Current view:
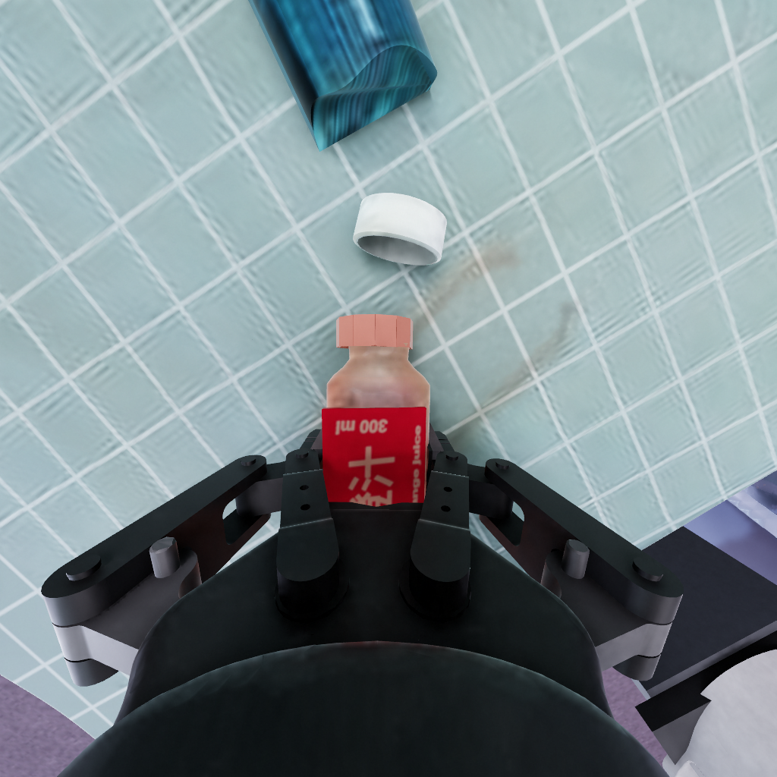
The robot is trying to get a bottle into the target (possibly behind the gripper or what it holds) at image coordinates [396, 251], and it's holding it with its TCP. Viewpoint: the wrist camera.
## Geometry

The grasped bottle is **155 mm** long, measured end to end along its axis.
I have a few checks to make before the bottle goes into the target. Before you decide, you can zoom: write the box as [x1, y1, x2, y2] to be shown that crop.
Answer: [260, 170, 640, 550]
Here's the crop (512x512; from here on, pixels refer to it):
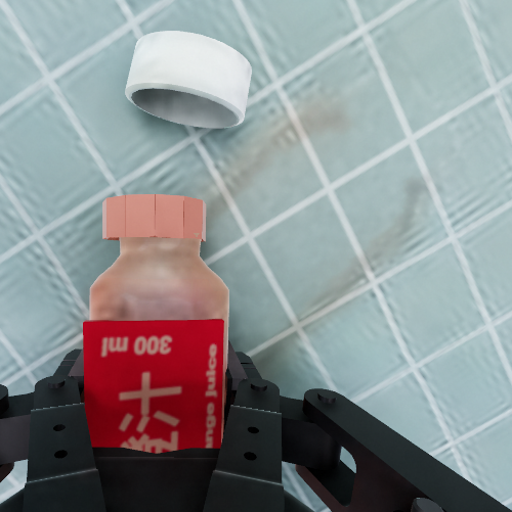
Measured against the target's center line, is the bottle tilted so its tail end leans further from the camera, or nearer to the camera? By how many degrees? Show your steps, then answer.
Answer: If it were straight, the bottle would be seen about 88° from end-on
It's seen about 81° from end-on
Its tail end leans 88 - 81 = 7° nearer to the camera, so its leading end points further from the camera
Answer: Nearer, 7°
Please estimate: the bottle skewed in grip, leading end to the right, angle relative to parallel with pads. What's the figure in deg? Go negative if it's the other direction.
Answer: -1
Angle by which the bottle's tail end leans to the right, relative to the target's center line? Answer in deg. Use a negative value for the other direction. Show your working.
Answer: Leading end at (154, 203)
50 mm back along its center line: (153, 342)
If it were straight, that would be at (129, 336)
The difference has a component of 24.2 px to the right
At about 2.71 px/mm, that's 24.2 / 2.71 = 8.9 mm
Its tail end leans asin(8.9 / 50) = 10° that way, so its leading end points to the left
Answer: 10
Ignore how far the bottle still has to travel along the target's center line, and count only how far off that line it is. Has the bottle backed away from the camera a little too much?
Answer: No
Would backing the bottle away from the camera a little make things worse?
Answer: No
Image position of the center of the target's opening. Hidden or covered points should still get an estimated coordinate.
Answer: (184, 110)
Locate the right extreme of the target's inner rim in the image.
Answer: (236, 122)
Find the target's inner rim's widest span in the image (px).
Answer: 107 px
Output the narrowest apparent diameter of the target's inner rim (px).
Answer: 32 px
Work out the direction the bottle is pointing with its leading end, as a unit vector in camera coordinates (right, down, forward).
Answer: [0.02, -1.00, -0.09]
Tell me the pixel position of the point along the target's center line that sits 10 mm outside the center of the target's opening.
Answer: (178, 139)
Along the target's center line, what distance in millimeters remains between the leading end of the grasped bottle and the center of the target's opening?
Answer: 33.4 mm
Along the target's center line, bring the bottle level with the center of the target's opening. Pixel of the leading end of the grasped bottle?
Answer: (173, 103)
